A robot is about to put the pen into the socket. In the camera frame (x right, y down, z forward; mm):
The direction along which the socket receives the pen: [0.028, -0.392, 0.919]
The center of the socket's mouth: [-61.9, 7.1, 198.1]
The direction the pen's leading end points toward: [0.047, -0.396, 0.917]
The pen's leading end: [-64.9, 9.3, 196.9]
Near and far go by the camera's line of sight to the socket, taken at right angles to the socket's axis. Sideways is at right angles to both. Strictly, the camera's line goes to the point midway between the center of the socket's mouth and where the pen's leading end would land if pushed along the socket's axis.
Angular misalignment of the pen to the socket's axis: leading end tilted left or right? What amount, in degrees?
Right, 1°
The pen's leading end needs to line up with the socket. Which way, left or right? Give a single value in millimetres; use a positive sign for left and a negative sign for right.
-1.3
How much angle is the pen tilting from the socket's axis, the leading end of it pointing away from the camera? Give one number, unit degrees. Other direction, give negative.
-1
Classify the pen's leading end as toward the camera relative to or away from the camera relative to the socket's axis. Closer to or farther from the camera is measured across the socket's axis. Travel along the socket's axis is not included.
Away
